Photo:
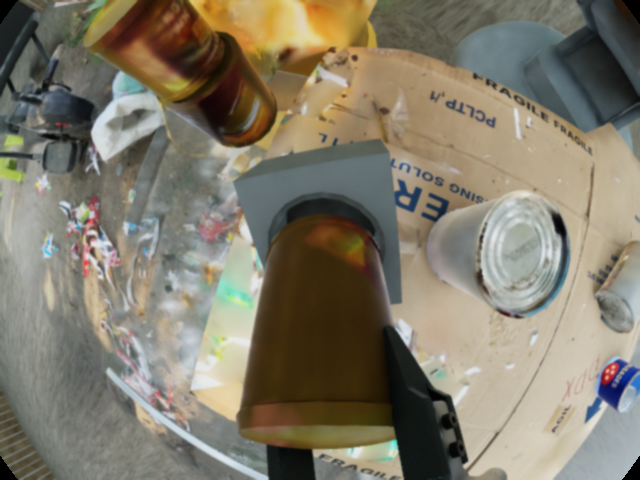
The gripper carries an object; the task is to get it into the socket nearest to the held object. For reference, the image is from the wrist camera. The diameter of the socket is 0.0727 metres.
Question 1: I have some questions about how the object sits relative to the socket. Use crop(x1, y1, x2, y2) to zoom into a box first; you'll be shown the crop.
crop(160, 110, 510, 460)
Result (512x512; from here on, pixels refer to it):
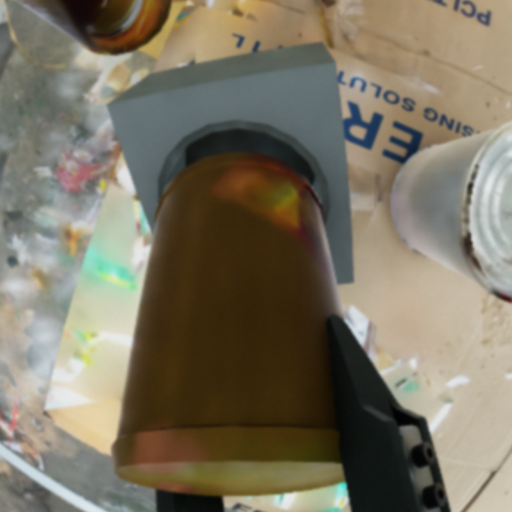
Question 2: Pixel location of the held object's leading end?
[239, 219]
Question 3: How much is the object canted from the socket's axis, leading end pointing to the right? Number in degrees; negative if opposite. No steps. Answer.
-9
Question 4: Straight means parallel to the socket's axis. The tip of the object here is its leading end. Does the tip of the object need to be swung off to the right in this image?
Yes.
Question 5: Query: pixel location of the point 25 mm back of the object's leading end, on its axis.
[240, 263]
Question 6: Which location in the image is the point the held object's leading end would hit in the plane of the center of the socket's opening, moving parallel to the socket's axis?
[242, 204]
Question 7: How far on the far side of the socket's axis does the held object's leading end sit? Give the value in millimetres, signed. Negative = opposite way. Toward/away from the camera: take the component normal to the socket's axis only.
0
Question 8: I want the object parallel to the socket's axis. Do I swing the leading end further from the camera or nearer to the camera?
Further
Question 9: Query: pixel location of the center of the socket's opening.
[242, 204]
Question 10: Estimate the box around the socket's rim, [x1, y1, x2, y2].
[165, 128, 321, 265]
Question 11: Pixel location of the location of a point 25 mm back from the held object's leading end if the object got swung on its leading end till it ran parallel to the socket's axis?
[231, 256]
